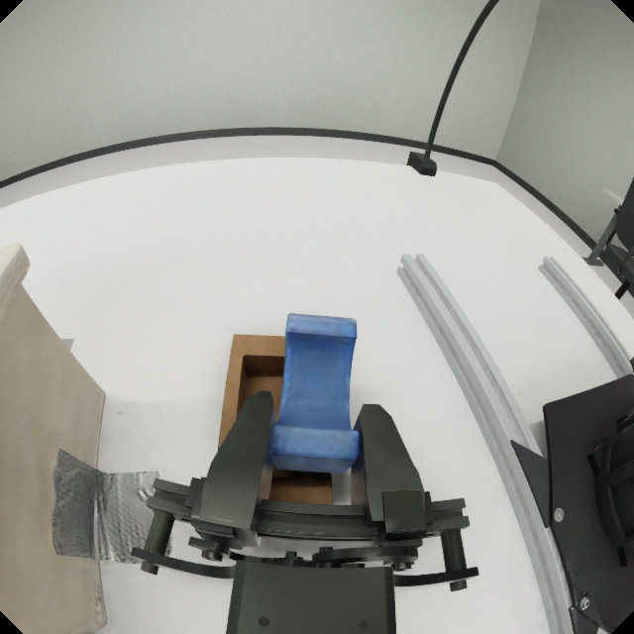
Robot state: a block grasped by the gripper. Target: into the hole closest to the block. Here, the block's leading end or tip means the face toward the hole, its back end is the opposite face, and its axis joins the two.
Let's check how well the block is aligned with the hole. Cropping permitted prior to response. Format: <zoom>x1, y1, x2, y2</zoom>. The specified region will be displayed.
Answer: <zoom>120, 270, 440, 590</zoom>
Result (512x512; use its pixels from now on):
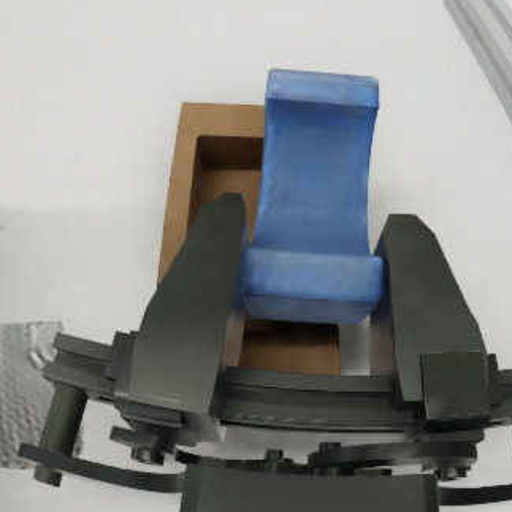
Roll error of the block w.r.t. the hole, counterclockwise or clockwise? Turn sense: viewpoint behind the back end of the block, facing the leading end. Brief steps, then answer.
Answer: Across its leading end, its midline runs from (258, 214) to (363, 222)
Matched to the hole, that would run from (258, 218) to (363, 217)
So it's rolled about 5° clockwise
=> clockwise
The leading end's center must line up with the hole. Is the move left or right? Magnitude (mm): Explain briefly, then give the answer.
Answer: Leading end at (311, 218), hole at (240, 225)
Gap along the axis ≈ 3.4 mm
Pushed straight in, it lands at (310, 223)
Its miss has a component of 69.2 px right
Scale that way ≈ 3.49 px/mm
Offset = 69.2 / 3.49 = 19.8 mm
=> 19.8 mm left
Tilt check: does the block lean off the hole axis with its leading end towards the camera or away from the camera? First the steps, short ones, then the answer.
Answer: If it were straight, the block would be seen about 25° from end-on
It's seen about 22° from end-on
Its back end leans 25 - 22 = 3° towards the camera, so its leading end points away from the camera
=> away
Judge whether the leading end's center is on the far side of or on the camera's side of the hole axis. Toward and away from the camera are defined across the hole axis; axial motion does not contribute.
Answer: far side
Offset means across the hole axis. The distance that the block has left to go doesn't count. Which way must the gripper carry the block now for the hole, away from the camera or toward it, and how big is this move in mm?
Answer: Toward the camera, 2.4 mm.
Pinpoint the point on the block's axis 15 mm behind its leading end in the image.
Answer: (314, 197)
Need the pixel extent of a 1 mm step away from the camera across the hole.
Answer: 3.2
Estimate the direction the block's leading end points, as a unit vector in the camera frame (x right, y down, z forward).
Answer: [-0.07, 0.63, 0.78]
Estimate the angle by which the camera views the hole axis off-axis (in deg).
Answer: 23
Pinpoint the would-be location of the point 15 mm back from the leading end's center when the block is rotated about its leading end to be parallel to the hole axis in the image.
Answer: (316, 195)
